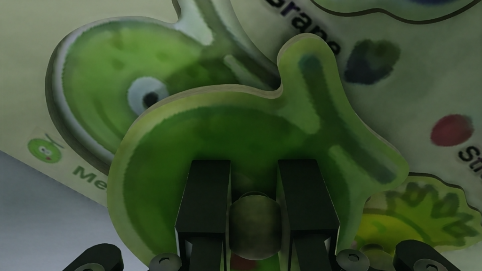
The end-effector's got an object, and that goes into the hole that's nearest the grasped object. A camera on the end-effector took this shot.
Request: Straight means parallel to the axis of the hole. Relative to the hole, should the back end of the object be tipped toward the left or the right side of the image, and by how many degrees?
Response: Toward the left side, 2 degrees
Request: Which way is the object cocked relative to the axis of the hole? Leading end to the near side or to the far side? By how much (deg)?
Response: far side, 13°
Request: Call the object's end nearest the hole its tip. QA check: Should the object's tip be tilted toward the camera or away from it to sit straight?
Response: The tip should be tilted 13° toward the camera.
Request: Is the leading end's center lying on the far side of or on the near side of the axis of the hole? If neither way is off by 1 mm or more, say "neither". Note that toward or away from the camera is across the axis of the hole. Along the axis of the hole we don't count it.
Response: far side
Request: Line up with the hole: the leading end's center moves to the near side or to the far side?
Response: near side
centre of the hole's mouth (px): (172, 107)
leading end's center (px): (254, 180)
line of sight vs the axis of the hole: 38°
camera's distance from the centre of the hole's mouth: 9.5 cm
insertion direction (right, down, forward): [0.07, -0.63, 0.77]
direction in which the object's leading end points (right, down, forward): [0.00, -0.45, 0.89]
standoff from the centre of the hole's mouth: 17.1 mm
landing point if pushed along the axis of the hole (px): (257, 129)
